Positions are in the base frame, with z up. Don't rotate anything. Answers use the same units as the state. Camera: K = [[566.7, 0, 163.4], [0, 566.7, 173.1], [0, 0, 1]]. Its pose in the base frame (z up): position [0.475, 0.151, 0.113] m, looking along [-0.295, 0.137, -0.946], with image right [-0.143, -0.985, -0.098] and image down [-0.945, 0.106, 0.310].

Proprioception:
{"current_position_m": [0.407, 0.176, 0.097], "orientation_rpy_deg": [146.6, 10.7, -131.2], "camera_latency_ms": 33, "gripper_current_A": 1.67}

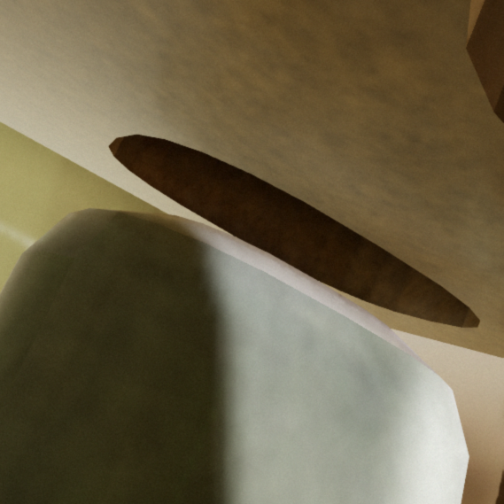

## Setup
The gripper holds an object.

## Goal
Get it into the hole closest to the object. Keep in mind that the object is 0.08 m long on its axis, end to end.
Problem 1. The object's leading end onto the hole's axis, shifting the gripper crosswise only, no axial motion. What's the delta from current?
[-0.005, 0.000, -0.006]
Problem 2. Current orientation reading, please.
[146.6, 10.7, -131.2]
